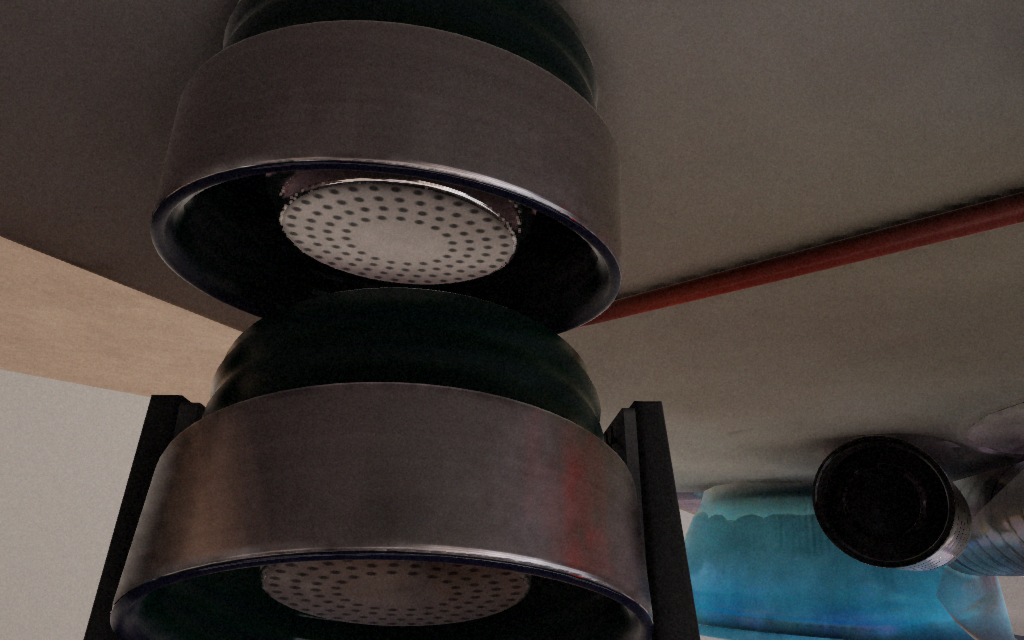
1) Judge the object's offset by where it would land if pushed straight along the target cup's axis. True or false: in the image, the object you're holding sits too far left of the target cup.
False
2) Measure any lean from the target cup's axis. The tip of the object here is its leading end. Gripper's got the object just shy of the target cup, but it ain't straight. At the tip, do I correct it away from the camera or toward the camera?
Toward
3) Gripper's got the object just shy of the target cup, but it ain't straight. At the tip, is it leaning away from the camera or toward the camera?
Away
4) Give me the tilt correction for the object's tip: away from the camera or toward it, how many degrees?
Toward the camera, 19.1°
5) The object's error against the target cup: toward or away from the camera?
Away
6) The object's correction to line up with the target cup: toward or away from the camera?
Toward
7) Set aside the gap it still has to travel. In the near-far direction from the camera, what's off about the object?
It's too far from the camera.
